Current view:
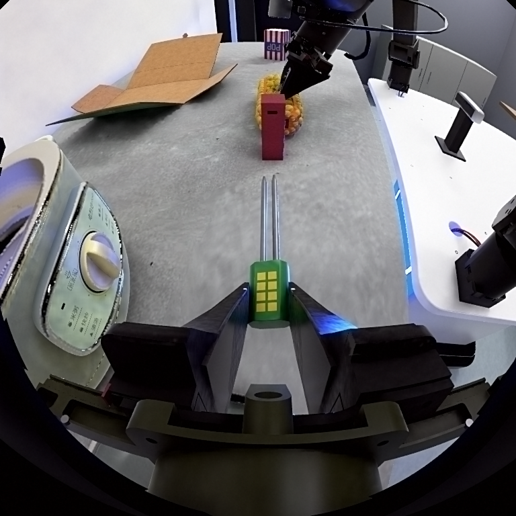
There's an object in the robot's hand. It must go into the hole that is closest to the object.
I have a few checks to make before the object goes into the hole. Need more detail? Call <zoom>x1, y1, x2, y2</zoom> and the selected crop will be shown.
<zoom>200, 70, 360, 230</zoom>
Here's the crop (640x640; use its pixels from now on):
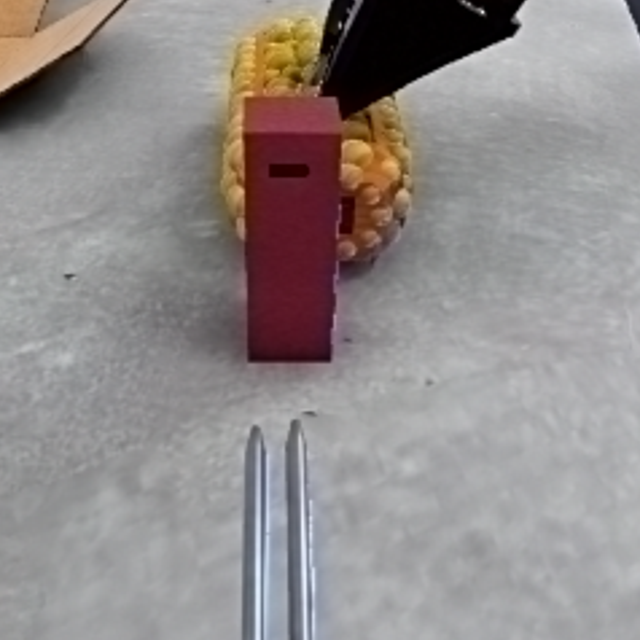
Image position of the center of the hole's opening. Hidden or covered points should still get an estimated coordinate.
(287, 170)
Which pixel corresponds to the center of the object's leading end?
(275, 424)
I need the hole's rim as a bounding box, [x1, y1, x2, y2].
[265, 163, 309, 177]
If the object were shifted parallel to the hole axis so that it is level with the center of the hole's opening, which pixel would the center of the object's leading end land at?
(269, 165)
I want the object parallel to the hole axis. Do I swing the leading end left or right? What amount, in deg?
0°
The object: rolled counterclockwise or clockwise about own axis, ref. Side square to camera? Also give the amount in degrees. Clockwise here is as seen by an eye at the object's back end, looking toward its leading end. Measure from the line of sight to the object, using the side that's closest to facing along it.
11° counterclockwise
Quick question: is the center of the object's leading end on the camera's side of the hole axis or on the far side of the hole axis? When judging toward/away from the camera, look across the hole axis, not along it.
Camera's side
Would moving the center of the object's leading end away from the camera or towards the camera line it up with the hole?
Away
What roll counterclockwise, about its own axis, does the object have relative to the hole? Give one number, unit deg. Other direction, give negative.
+12
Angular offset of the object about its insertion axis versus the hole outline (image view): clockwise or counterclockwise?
counterclockwise
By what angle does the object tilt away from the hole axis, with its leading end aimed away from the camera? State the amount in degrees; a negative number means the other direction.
+1
